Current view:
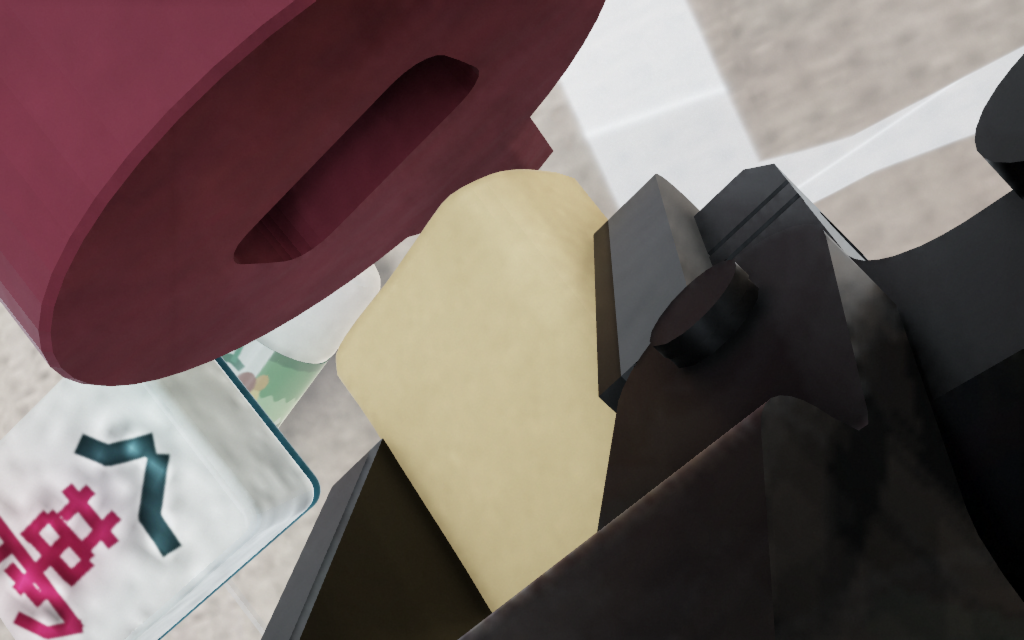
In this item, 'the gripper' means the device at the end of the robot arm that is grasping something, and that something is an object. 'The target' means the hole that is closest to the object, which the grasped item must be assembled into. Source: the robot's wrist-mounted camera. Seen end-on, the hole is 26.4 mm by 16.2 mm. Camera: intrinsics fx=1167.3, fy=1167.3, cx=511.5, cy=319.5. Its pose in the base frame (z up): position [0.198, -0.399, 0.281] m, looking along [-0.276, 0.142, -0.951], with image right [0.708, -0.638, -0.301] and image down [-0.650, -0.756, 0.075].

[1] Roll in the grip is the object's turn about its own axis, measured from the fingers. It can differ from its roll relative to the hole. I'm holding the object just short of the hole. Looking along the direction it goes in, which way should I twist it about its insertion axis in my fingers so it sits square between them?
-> Clockwise

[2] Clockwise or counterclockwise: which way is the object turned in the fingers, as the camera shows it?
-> counterclockwise

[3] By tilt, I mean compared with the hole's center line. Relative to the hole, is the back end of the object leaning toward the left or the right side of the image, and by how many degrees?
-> Toward the left side, 4 degrees

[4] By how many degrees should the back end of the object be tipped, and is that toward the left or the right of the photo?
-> 4°, toward the right.

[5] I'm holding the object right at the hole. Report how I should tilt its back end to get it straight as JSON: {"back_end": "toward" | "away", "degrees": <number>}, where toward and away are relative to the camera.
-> {"back_end": "away", "degrees": 16}

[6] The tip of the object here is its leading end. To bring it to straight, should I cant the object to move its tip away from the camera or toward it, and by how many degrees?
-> Tip toward the camera, 16°

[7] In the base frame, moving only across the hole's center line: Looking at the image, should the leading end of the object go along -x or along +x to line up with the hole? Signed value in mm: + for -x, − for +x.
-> +1

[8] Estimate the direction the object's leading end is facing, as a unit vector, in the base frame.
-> [-0.02, 0.96, -0.29]

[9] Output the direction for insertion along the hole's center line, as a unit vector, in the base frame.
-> [0.00, 1.00, 0.00]

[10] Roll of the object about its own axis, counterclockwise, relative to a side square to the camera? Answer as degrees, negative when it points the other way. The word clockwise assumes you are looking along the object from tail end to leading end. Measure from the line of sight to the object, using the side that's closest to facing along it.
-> +34

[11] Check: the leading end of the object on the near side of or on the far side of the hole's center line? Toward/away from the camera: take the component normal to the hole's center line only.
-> near side

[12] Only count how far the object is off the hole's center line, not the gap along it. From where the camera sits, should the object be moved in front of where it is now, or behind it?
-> behind

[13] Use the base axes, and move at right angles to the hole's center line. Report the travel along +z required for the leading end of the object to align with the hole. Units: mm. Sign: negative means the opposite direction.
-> -1

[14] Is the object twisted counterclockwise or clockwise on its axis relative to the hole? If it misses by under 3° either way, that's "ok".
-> counterclockwise

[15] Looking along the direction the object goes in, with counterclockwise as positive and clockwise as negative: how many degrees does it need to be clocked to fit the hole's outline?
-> -16°

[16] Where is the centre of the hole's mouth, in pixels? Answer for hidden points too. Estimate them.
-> (358, 165)

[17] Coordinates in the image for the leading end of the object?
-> (446, 267)

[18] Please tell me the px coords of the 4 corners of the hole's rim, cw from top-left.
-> (427, 47), (490, 73), (303, 261), (216, 265)

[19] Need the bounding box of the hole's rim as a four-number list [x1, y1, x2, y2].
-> [216, 47, 490, 265]

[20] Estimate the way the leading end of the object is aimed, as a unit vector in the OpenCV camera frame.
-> [-0.54, -0.73, 0.42]

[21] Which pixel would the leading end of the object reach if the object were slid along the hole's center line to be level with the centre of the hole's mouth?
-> (356, 159)

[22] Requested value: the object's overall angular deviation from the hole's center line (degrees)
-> 17
